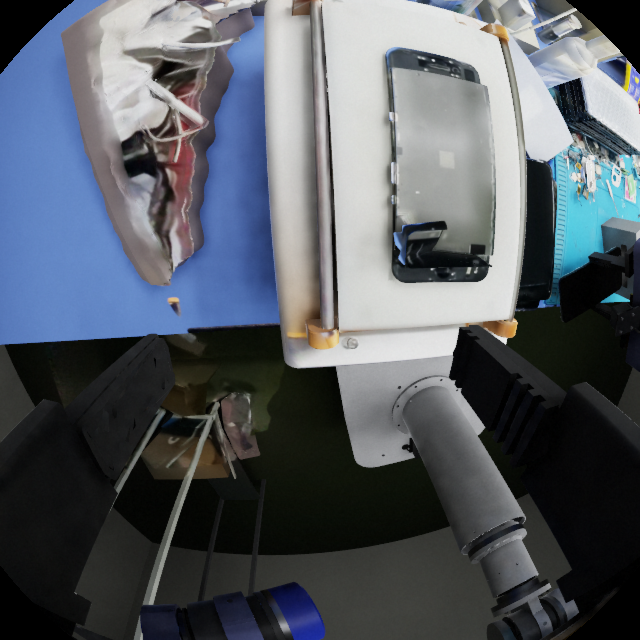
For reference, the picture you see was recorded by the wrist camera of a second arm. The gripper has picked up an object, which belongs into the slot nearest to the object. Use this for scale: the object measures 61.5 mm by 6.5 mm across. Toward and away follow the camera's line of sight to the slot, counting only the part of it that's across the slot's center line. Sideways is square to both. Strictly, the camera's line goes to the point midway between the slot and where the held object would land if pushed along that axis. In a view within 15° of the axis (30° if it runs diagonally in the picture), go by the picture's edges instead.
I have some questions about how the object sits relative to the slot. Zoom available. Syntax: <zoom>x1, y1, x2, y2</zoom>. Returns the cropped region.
<zoom>500, 210, 640, 350</zoom>
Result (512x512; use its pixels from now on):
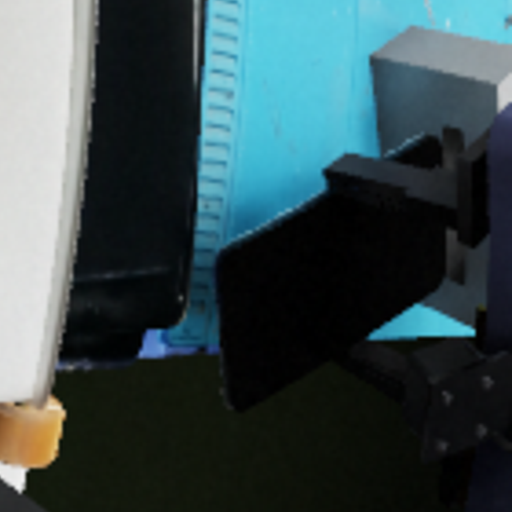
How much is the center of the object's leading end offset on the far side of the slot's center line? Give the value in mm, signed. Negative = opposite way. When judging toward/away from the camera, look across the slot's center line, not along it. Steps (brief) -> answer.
Leading end at (441, 207), slot at (455, 207)
Gap along the axis ≈ 26.1 mm
Pushed straight in, it lands at (468, 181)
Its miss has a component of 25.4 px towards the camera
Scale that way ≈ 1.82 px/mm
Offset = 25.4 / 1.82 = 14.0 mm
Answer: -14.0
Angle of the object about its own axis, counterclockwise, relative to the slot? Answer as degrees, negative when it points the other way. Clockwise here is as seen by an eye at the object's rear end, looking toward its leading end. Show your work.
Across its leading end, its midline runs from (437, 136) to (442, 273)
Matched to the slot, that would run from (437, 136) to (441, 273)
So it's rolled about 0°
Answer: 0
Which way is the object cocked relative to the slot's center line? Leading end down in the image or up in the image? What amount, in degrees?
down, 6°
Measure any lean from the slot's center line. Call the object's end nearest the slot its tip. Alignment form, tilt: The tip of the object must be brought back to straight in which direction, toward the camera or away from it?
The tip must be brought back 6° away from the camera.
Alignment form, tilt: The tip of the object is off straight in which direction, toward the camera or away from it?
The tip is off straight by 6° toward the camera.
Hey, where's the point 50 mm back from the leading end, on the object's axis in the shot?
(364, 255)
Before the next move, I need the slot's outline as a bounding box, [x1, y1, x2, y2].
[442, 126, 466, 283]
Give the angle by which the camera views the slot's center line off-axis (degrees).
38°
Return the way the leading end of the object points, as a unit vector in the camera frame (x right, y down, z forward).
[0.88, -0.39, -0.28]
